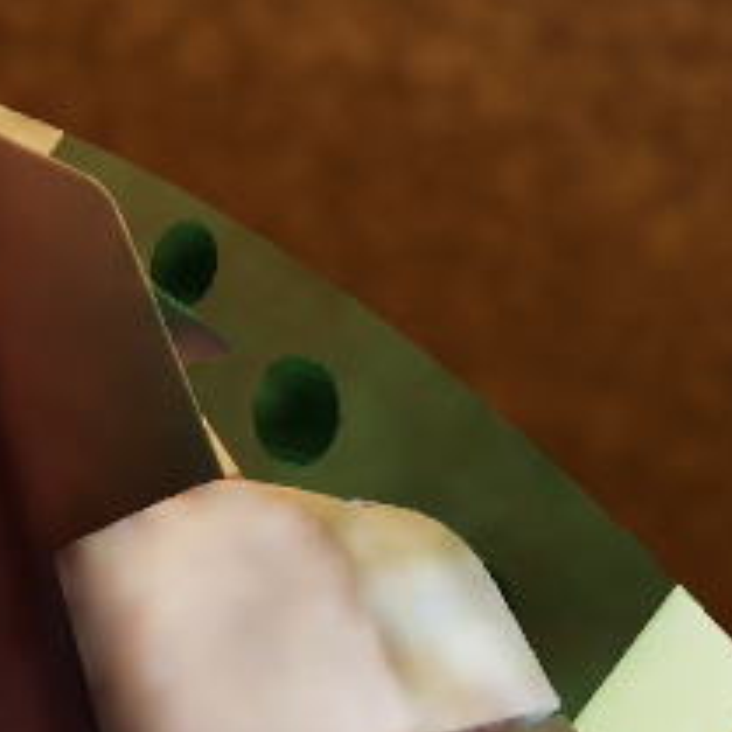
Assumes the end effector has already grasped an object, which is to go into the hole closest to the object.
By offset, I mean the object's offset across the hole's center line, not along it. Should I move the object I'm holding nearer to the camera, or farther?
I should move it nearer.
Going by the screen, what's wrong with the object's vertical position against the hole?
It's high
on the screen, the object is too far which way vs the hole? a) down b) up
b
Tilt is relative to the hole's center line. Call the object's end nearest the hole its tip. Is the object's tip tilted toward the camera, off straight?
No.
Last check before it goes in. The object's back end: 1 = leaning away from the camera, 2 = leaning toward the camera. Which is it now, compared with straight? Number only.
2
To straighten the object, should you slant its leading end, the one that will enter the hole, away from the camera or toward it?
toward
